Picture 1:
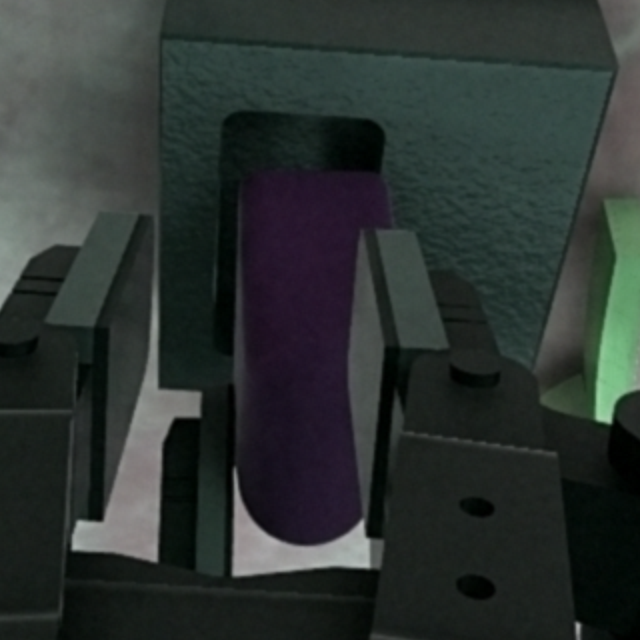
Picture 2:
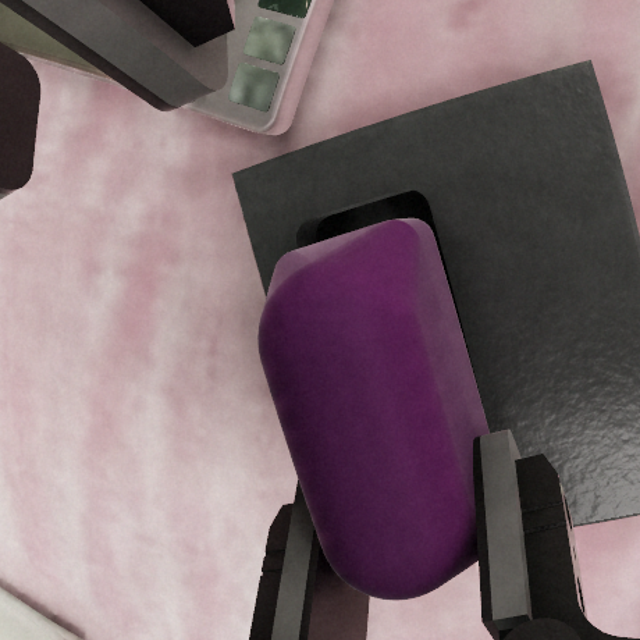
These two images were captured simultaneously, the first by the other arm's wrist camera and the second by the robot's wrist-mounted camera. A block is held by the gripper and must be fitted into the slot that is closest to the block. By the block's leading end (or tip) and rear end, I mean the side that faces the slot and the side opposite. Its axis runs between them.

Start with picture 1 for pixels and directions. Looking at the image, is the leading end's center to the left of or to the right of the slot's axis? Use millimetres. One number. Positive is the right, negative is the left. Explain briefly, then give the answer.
Leading end at (305, 294), slot at (292, 247)
Gap along the axis ≈ 8.1 mm
Pushed straight in, it lands at (306, 265)
Its miss has a component of 14.9 px to the right
Scale that way ≈ 4.97 px/mm
Offset = 14.9 / 4.97 = 3.0 mm
=> 3.0

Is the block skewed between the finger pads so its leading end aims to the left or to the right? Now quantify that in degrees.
0°

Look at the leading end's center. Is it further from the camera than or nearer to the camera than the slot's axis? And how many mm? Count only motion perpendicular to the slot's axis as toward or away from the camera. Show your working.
Picture 1: leading end at (305, 294), slot at (292, 247)
Picture 2: leading end at (407, 385), slot at (397, 356)
Let g be the gap along the axis, d the offset away from picture 1's camera, and s the offset to the right in picture 1
s ≈ 3.0 mm
In picture 1 it looks 9.1 mm out along the axis: 0.69 g + 0.73 d - 0.01 s = 9.1
In picture 2 it looks 5.7 mm across the axis (down is positive): 0.91 d + 0.42 s = 5.7
Solving: g = 8.1 mm, d = 4.9 mm
=> 4.9 mm further

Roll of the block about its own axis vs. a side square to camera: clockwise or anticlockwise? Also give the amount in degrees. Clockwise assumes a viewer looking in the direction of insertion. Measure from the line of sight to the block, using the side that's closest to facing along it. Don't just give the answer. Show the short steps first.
Across its leading end, its midline runs from (235, 293) to (375, 294)
Square to the camera, that would run from (236, 298) to (375, 289)
So it's rolled about 6° clockwise
=> 6° clockwise

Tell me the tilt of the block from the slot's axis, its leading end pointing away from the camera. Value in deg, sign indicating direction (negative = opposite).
1

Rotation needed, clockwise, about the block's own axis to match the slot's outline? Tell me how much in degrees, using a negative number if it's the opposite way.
1

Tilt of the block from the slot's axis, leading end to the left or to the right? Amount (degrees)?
4° left

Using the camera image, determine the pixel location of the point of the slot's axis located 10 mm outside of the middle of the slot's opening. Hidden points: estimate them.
(290, 282)

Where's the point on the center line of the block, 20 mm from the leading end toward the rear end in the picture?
(310, 371)

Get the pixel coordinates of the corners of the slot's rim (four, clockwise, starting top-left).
(220, 107), (388, 119), (352, 364), (210, 355)

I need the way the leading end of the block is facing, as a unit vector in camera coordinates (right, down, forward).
[-0.04, -0.60, 0.80]

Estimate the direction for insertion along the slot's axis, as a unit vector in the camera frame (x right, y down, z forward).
[0.02, -0.61, 0.80]

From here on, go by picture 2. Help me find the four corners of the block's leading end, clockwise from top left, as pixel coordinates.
(300, 251), (428, 212), (511, 512), (388, 535)

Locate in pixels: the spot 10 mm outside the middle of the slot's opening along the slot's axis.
(383, 368)

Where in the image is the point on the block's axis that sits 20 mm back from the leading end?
(384, 414)

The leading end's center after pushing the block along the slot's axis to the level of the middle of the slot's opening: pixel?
(417, 374)

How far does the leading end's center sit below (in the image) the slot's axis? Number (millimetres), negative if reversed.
3.7
